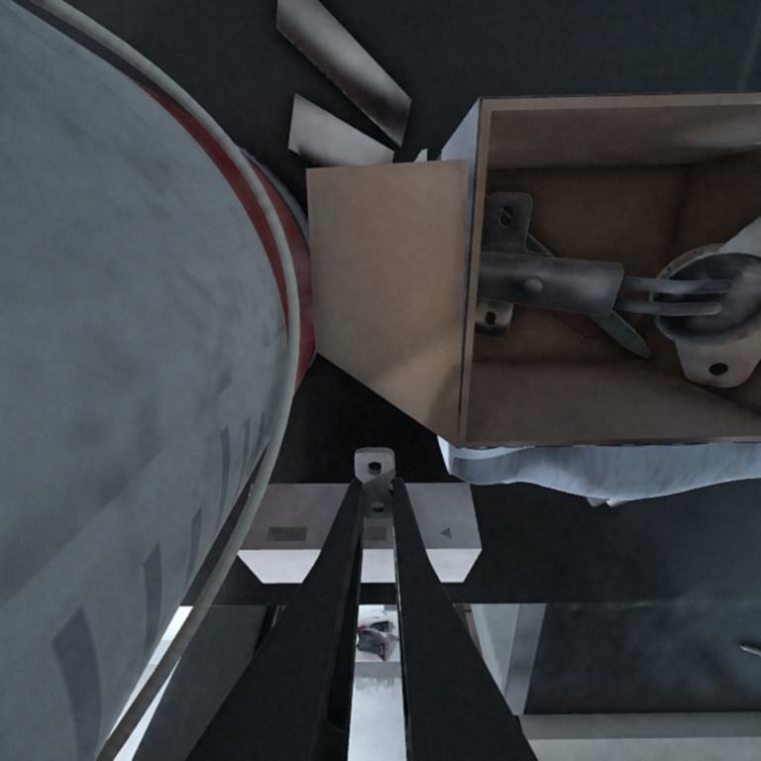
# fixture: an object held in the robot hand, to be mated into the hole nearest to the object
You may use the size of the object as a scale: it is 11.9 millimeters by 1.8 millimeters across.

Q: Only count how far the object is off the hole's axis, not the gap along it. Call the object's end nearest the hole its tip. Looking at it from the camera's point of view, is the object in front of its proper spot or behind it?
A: front

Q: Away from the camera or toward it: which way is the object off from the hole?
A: toward

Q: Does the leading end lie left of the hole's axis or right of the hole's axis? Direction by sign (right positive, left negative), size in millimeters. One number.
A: 4.7

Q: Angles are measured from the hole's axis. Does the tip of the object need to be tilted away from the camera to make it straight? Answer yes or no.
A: yes

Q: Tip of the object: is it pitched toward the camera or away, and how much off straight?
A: Toward, 4°

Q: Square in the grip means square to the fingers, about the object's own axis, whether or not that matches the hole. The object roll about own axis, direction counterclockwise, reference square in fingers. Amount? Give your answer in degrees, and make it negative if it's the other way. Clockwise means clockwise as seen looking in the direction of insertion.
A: 0
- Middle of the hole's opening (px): (367, 533)
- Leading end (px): (378, 516)
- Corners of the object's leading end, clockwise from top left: (363, 514), (393, 514), (393, 518), (363, 519)
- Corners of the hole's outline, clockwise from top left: (347, 526), (386, 526), (386, 540), (347, 540)
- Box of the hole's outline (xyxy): [347, 526, 386, 540]
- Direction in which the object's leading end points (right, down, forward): [0.03, 0.74, 0.68]
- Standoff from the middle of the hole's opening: 23.2 mm
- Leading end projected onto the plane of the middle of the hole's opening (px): (379, 540)
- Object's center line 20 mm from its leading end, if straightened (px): (377, 490)
